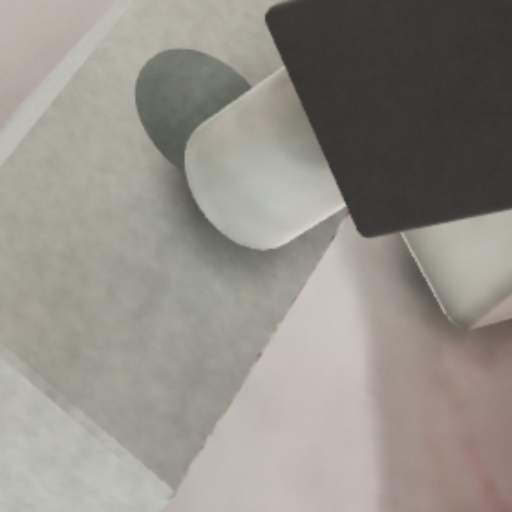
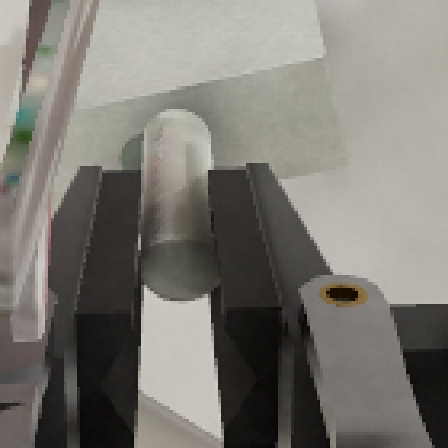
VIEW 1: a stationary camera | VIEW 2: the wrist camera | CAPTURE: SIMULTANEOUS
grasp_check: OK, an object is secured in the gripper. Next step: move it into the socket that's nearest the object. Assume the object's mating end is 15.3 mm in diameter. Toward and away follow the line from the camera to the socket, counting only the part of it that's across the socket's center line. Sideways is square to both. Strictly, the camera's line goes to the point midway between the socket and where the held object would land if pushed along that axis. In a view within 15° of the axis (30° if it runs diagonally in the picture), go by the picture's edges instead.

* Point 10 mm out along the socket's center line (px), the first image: (257, 67)
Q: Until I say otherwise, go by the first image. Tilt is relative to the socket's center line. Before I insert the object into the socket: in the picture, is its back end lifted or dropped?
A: Dropped
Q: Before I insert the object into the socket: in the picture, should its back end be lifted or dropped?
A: Lifted
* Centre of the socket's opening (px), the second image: (157, 159)
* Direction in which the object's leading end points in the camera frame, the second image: [-0.04, -0.45, 0.89]
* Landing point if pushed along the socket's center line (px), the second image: (177, 132)
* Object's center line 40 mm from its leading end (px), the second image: (175, 248)
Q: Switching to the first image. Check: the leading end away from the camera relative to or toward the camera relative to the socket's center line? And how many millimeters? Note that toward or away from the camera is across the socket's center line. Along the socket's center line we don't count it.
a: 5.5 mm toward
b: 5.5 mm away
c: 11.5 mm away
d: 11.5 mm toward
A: a
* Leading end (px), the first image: (234, 189)
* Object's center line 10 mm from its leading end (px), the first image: (294, 149)
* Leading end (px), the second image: (177, 134)
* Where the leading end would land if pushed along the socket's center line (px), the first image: (229, 194)
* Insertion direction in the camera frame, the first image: [-0.53, 0.53, 0.67]
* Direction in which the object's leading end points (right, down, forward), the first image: [-0.59, 0.43, 0.68]
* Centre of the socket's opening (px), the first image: (206, 117)
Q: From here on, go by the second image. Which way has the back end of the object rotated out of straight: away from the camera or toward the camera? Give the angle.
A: Toward the camera, 7.0°
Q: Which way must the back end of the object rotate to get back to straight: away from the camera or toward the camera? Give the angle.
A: Away from the camera, 7.0°
